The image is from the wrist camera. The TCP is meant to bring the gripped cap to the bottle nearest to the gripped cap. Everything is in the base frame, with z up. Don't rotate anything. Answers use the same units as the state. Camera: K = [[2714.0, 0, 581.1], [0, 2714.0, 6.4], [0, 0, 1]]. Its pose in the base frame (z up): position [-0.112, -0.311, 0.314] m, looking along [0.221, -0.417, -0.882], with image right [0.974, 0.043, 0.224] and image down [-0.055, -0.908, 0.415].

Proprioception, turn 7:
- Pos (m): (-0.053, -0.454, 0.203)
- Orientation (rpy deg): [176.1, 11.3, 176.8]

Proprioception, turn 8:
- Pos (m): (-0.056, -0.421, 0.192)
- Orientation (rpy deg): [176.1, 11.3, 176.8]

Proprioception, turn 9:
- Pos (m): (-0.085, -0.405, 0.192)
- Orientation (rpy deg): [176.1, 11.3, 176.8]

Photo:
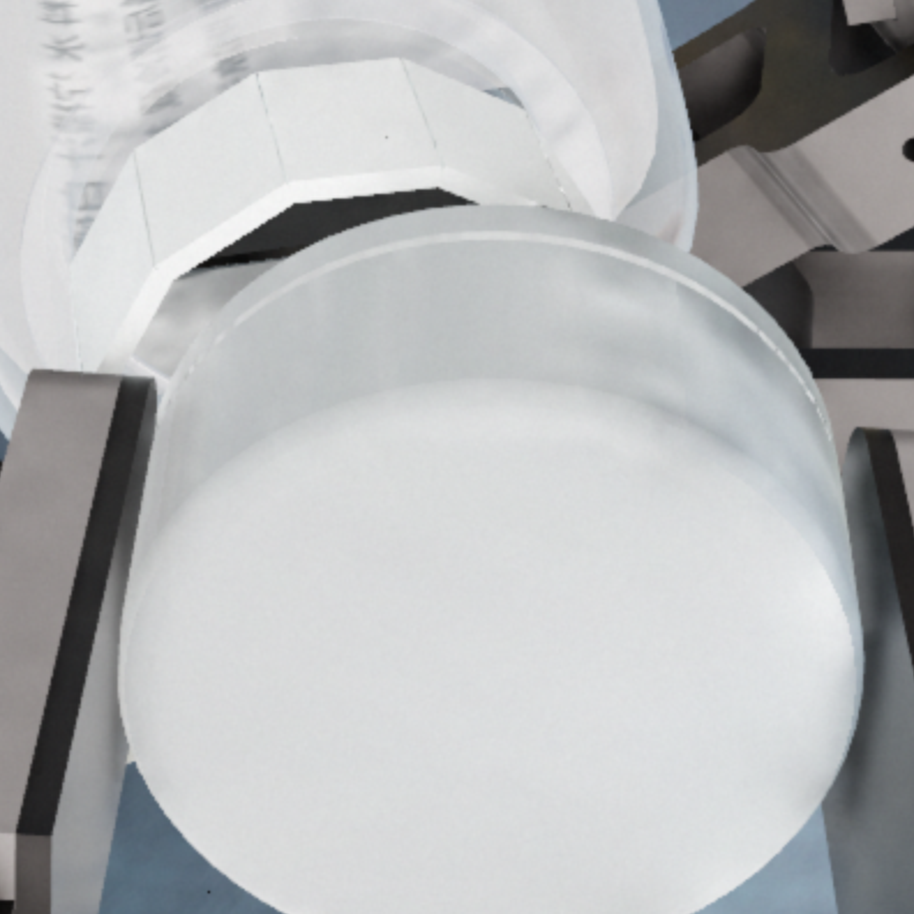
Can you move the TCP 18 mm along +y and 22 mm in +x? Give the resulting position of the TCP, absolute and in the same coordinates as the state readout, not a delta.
(-0.063, -0.387, 0.192)
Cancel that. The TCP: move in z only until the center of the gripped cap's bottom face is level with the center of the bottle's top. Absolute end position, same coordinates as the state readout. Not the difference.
(-0.085, -0.405, 0.186)
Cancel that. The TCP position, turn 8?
(-0.056, -0.421, 0.192)
